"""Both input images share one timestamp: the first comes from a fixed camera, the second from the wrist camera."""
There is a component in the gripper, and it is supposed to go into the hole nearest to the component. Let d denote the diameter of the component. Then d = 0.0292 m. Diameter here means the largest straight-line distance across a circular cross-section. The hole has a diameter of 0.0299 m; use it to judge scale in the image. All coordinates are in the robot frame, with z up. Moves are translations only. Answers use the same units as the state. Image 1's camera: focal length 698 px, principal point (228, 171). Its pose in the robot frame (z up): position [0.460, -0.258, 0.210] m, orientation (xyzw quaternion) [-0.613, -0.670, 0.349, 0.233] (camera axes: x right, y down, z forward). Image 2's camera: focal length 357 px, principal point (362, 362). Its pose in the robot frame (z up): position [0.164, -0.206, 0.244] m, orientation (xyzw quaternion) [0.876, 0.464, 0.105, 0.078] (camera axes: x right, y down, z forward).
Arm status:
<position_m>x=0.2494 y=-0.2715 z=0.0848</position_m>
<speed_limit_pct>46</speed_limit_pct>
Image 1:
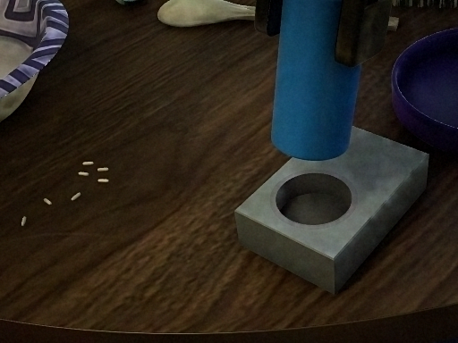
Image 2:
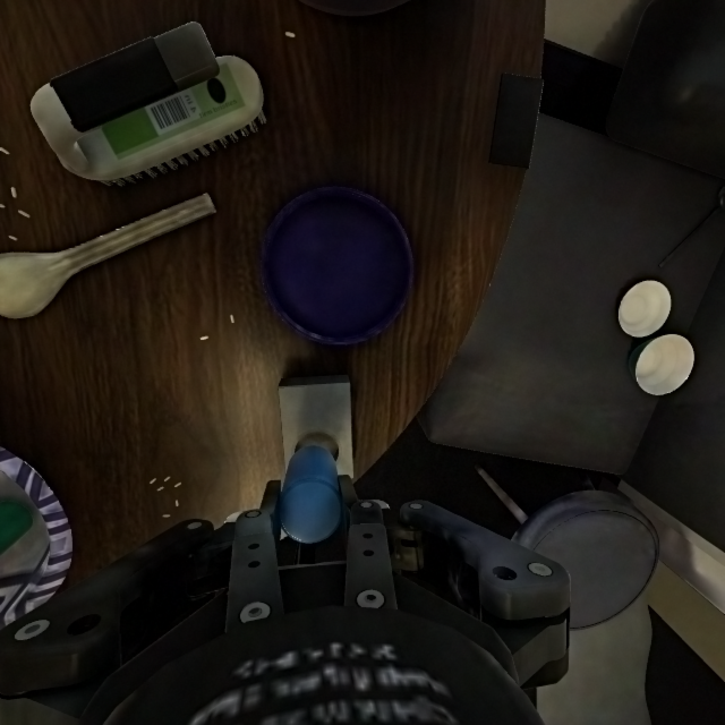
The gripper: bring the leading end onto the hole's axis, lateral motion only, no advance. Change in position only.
x=0.0034 y=0.0007 z=0.0000
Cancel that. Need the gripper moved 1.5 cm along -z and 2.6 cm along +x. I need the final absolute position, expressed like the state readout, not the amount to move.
x=0.2754 y=-0.2715 z=0.0698
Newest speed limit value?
46%
